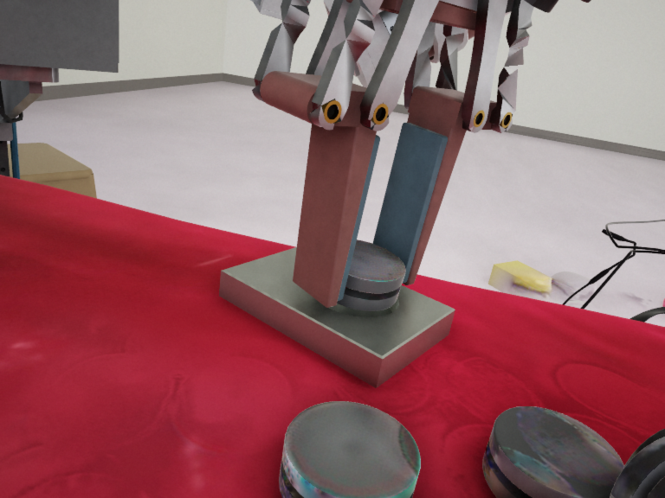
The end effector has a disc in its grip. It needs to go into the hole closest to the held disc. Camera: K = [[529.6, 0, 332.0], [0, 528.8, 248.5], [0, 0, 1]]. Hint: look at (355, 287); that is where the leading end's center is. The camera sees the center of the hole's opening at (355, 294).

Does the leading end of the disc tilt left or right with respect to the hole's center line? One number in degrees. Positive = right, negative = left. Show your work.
Leading end at (355, 287)
10 mm back along its center line: (361, 265)
If it were straight, that would be at (359, 264)
The difference has a component of 2.1 px right
At about 2.64 px/mm, that's 2.1 / 2.64 = 0.8 mm
Its top leans asin(0.8 / 10) = 5° that way, so its leading end points left
Final answer: -5
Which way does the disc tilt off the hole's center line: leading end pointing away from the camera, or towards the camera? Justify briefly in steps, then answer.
If it were straight, the disc would be seen about 64° from end-on
It's seen about 61° from end-on
Its top leans 64 - 61 = 3° towards the camera, so its leading end points away from the camera
Final answer: Away
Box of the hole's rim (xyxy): [311, 275, 399, 317]
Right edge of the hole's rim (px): (399, 302)
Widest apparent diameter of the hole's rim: 88 px
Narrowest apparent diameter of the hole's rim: 39 px
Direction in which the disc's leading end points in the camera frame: [-0.22, 0.88, 0.43]
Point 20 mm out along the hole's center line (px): (364, 247)
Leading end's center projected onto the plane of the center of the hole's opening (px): (354, 294)
